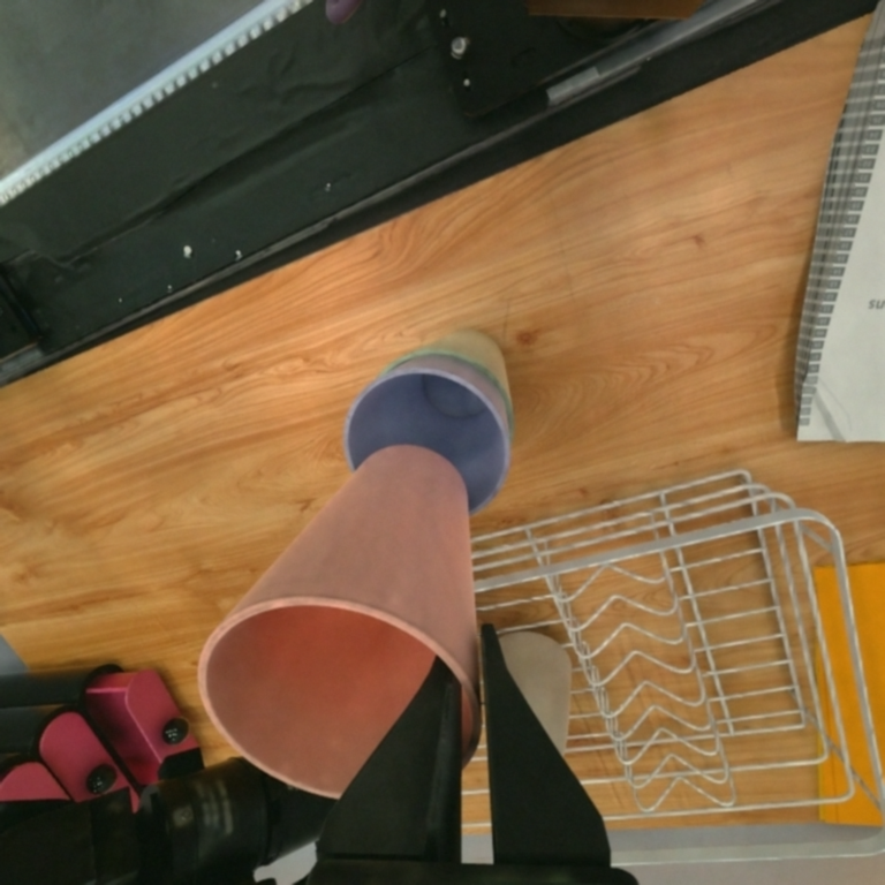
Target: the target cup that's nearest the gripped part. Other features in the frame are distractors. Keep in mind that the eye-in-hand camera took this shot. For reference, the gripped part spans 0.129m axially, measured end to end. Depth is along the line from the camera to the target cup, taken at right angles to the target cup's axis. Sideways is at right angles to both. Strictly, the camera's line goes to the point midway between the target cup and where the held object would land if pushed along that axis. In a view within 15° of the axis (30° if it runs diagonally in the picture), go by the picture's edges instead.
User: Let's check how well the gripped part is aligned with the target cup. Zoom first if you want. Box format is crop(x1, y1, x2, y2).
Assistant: crop(60, 200, 590, 730)
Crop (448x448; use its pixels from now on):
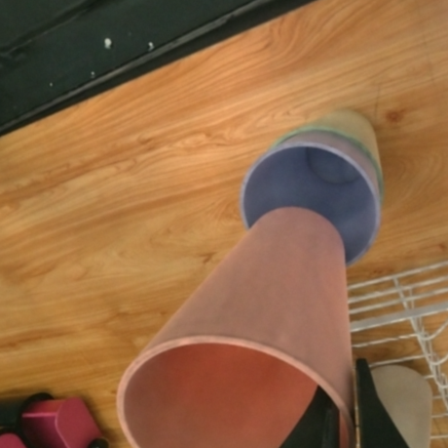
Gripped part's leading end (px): (296, 249)
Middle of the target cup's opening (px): (308, 212)
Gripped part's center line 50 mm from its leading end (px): (279, 298)
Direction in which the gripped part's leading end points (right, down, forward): [0.11, -0.42, 0.90]
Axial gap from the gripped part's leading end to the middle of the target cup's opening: 2.9 mm
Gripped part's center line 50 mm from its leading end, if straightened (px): (273, 295)
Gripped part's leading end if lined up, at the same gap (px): (307, 214)
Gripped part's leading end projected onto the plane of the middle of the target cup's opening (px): (297, 247)

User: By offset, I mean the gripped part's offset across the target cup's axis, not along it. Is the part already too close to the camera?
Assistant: No

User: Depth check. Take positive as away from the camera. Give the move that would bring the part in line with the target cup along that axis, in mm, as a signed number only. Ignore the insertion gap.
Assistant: -25.8

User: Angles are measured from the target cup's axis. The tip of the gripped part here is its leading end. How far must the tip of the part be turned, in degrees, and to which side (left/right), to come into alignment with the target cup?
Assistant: 4 degrees, right

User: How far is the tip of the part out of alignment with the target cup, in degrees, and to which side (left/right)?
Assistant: 4 degrees, left
